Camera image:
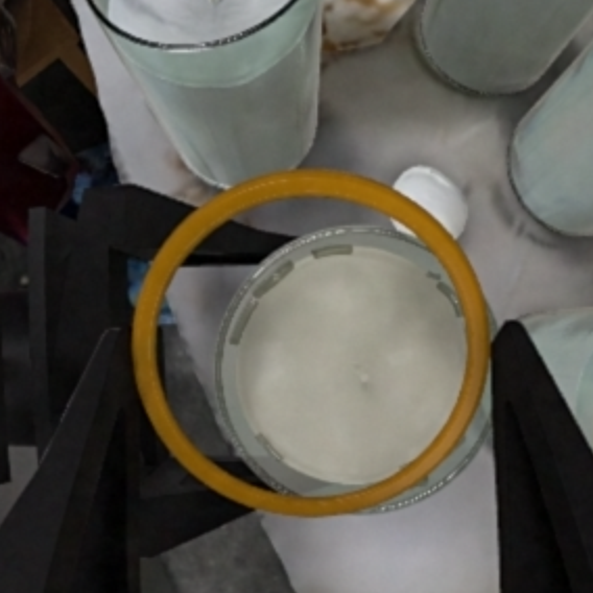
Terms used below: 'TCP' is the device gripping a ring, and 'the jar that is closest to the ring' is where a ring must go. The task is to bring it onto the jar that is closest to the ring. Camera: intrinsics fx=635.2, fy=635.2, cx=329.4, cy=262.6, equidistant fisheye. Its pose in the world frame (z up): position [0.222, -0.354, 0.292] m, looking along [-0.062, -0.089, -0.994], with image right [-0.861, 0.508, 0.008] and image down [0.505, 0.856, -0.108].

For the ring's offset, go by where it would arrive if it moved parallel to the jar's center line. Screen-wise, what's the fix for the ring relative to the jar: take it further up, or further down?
Take it further down on the screen.

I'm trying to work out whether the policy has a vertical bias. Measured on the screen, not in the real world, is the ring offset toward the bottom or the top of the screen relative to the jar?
Top

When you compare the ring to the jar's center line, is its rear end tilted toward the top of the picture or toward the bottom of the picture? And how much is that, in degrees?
Down, 13°

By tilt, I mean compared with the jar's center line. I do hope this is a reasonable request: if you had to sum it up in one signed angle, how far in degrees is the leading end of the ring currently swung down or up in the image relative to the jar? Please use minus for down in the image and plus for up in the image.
+13°

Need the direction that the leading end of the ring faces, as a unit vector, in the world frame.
[-0.09, -0.21, -0.97]

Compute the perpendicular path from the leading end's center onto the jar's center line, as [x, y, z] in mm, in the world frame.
[-6.6, 11.2, 0.0]

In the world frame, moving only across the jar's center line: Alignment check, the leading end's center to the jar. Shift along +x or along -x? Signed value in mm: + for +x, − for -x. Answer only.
-7

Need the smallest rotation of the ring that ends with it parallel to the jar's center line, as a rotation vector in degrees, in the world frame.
[12, -5, 0]

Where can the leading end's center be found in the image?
[311, 346]

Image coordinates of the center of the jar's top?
[361, 372]

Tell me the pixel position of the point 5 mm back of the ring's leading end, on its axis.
[311, 352]

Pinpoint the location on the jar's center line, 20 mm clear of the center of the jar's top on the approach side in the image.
[366, 378]

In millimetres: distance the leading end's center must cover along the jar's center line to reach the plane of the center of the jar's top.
Unclear when looking along the axis: about 5 to 21 mm. A look from the side would help.

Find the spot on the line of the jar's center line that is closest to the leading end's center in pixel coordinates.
[364, 375]

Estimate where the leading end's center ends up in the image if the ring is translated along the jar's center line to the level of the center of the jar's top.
[312, 345]
